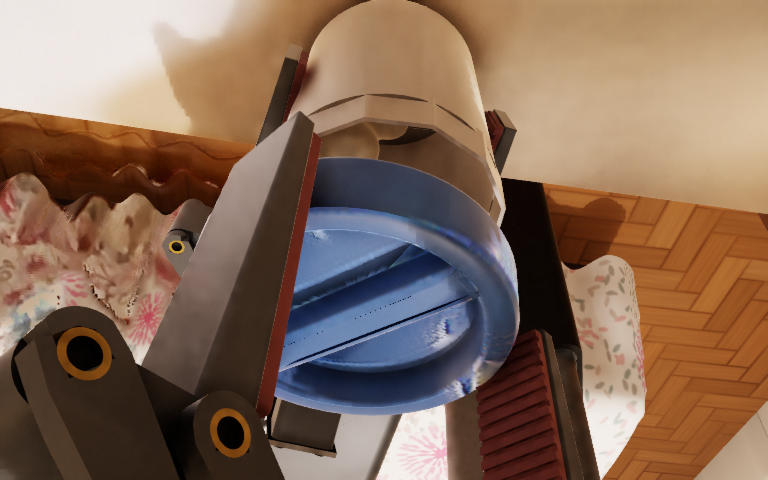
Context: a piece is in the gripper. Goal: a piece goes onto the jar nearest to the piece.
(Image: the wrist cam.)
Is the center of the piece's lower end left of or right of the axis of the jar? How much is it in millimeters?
7 mm left
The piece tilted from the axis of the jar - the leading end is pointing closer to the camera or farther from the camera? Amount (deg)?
2° closer
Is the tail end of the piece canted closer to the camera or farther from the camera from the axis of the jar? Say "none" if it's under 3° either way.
none
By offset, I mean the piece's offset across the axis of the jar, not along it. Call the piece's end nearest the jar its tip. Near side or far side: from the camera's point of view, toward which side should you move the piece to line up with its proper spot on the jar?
Far side
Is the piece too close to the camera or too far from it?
Too close
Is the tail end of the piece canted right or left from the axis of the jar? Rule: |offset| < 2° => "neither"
left
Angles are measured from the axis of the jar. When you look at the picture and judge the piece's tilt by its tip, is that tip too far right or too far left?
The tip is too far right.
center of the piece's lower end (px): (357, 279)
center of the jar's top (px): (383, 219)
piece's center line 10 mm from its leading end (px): (353, 307)
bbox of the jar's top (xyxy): [266, 117, 504, 300]
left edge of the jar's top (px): (264, 211)
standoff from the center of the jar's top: 35 mm
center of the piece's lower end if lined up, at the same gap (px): (380, 299)
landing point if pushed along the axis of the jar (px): (364, 200)
